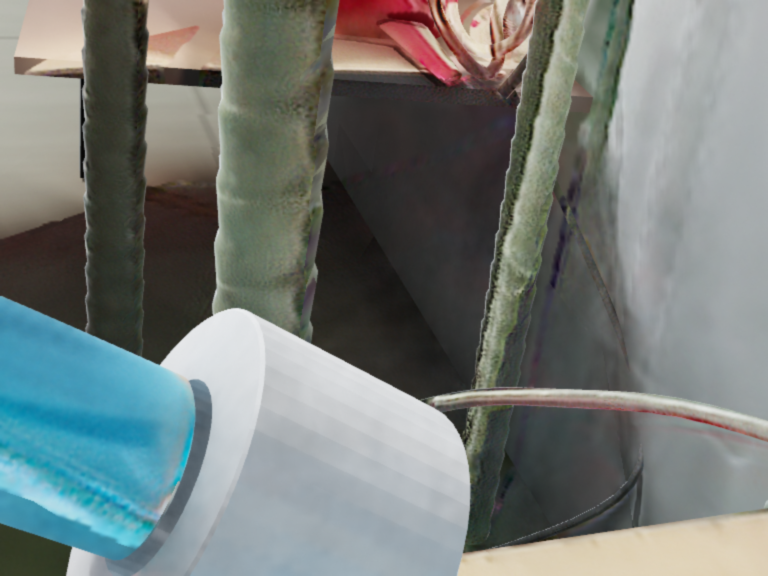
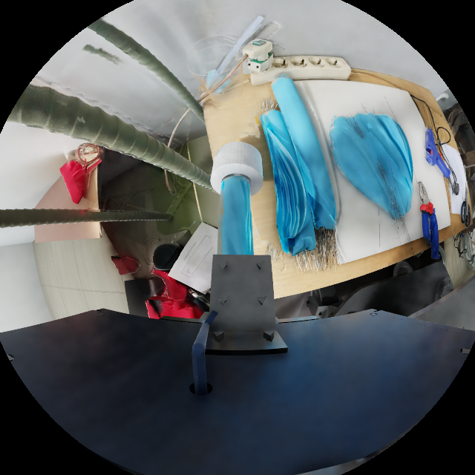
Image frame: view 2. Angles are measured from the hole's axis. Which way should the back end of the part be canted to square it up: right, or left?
It should be canted left.
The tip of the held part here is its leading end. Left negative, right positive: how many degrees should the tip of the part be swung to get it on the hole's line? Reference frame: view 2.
3°
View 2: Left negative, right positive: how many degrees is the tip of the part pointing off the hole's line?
-3°
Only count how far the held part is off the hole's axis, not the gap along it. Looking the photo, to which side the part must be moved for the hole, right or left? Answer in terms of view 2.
Right
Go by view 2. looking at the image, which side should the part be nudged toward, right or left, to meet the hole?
right
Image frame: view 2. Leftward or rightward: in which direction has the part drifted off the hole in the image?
Leftward
